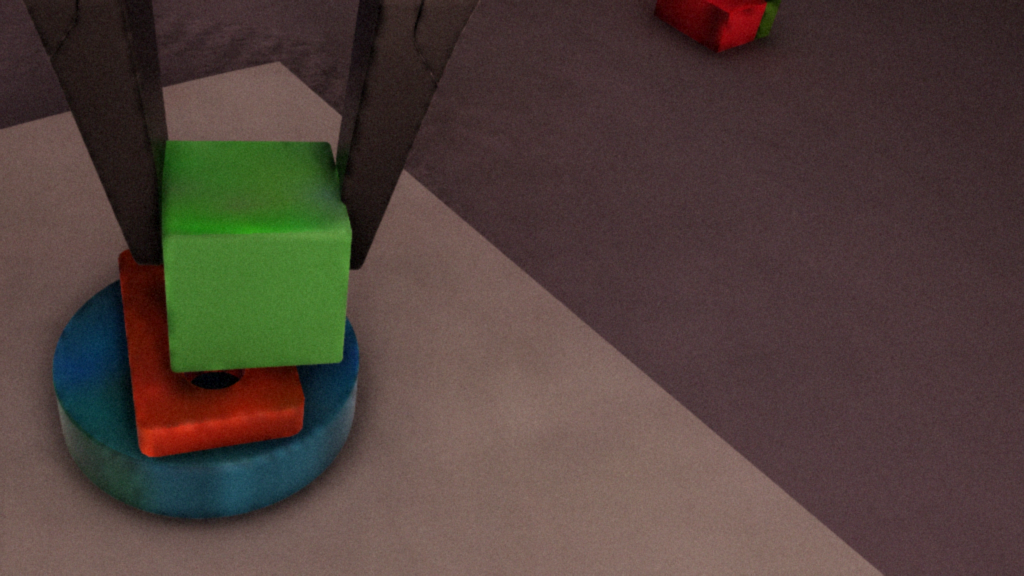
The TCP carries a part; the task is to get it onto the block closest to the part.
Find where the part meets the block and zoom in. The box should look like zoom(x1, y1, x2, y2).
zoom(0, 0, 540, 540)
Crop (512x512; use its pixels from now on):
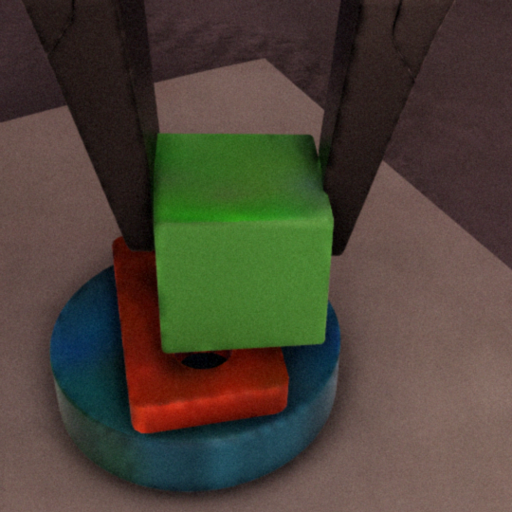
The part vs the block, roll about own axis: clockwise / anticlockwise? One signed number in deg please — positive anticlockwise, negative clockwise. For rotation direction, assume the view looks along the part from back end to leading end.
-5
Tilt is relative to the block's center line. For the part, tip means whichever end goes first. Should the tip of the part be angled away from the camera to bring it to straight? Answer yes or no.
yes
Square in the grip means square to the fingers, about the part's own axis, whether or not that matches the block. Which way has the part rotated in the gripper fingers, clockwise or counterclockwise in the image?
Counterclockwise
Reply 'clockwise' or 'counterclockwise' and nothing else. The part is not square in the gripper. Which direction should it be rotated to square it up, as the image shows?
clockwise
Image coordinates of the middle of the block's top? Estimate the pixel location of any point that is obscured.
(196, 305)
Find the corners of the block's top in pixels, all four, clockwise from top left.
(109, 235), (249, 222), (293, 385), (129, 410)
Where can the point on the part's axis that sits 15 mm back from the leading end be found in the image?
(240, 233)
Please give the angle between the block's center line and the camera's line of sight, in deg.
46
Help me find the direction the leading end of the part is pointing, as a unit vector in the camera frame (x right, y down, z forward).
[-0.16, 0.79, 0.60]
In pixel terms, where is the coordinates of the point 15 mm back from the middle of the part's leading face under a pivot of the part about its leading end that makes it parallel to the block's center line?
(240, 237)
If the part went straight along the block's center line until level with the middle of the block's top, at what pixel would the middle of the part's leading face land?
(240, 305)
